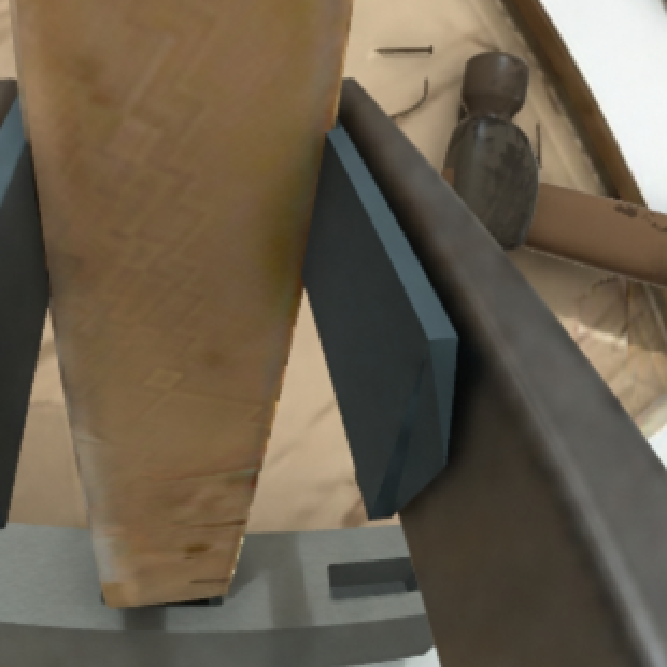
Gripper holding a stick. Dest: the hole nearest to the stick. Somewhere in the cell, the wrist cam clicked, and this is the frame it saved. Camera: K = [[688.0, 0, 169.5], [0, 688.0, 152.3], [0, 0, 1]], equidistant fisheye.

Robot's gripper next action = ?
Swing the stick's tail end 4° right and 8° to the far side, pivoting on its leading end. Twist it 7° clockwise, as seen from its tail end. Move the stick 0.8 mm left and 1.5 mm to the far side. Then guide it straight in.
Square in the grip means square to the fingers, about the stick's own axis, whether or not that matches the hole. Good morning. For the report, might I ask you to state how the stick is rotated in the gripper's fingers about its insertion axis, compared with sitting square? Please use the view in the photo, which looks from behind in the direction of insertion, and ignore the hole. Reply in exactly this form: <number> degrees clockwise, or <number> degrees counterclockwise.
7 degrees counterclockwise
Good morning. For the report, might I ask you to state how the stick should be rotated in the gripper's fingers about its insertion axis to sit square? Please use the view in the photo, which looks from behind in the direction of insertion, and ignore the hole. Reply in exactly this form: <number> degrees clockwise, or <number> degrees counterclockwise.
7 degrees clockwise
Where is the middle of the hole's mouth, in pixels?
(161, 586)
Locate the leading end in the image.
(165, 584)
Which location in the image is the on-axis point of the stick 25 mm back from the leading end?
(165, 553)
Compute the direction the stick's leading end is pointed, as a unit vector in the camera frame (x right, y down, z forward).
[-0.01, 0.80, 0.59]
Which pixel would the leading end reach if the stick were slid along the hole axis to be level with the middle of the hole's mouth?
(163, 591)
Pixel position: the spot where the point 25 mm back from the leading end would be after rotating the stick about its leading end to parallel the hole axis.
(175, 542)
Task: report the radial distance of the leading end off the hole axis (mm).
1.7
